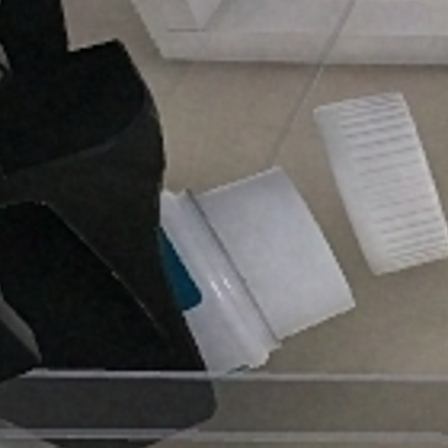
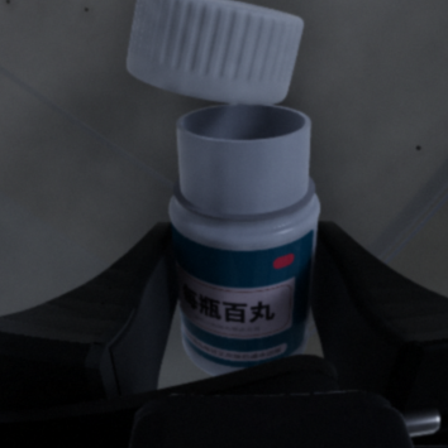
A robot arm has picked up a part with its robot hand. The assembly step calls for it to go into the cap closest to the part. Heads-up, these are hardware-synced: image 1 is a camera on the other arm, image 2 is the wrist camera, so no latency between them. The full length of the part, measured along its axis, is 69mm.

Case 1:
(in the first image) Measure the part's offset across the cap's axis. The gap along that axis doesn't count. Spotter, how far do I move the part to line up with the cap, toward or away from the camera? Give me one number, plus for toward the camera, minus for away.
-7 mm
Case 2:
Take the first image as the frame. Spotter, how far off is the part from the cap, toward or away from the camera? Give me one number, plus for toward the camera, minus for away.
+7 mm
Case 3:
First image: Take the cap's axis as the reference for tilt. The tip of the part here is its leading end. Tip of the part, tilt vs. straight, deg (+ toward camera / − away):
-11°
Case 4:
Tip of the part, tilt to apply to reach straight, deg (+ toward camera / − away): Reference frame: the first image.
11°
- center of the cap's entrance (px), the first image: (345, 194)
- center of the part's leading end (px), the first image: (317, 239)
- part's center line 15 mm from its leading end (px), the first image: (244, 267)
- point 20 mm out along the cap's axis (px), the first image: (248, 217)
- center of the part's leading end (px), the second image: (243, 120)
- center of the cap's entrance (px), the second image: (206, 79)
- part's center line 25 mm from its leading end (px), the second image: (244, 215)
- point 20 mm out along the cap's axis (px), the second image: (190, 161)
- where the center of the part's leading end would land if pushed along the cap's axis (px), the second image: (251, 86)
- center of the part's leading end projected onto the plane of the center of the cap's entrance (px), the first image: (356, 229)
